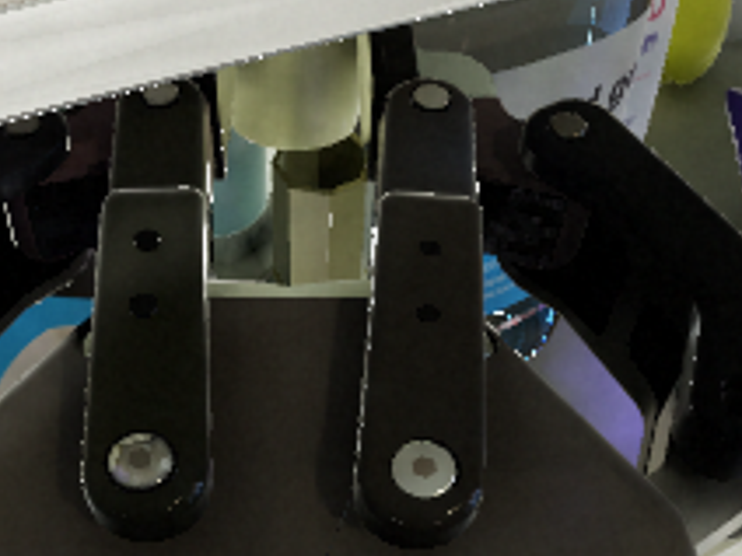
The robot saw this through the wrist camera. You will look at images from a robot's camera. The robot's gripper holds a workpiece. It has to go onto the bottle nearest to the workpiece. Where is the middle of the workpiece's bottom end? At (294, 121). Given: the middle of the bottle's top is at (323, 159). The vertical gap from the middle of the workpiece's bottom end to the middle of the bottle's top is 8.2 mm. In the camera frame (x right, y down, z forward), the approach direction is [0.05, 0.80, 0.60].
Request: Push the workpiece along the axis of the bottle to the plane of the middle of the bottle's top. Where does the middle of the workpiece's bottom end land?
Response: (294, 152)

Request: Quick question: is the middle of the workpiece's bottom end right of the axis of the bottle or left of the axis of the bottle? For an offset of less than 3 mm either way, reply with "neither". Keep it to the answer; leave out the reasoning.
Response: Left

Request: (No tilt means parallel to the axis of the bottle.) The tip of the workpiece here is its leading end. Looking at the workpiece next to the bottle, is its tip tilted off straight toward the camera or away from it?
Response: Its tip is tilted off toward the camera.

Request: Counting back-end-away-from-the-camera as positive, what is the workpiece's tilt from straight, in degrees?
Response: 12 degrees

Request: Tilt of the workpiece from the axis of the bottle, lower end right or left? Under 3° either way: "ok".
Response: ok

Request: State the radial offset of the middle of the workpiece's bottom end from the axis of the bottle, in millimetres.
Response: 6.0
